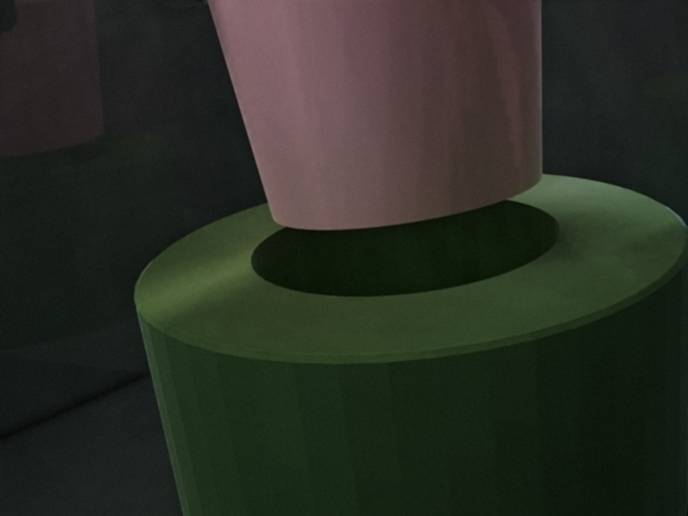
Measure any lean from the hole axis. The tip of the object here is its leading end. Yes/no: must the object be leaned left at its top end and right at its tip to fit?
no
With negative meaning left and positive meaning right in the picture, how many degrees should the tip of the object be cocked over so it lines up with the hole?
-3°
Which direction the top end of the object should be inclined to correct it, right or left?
It should be inclined to the right.
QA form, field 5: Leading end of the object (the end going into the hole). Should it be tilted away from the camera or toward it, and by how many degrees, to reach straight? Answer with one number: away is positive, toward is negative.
4°
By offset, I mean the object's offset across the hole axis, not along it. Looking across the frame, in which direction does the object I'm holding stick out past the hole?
To the right.
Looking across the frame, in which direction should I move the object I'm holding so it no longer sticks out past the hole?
To the left.
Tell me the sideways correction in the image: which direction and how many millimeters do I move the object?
Left, 1.2 mm
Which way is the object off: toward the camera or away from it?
Away from the camera, 1.8 mm.
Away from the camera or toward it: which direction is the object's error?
Away from the camera.
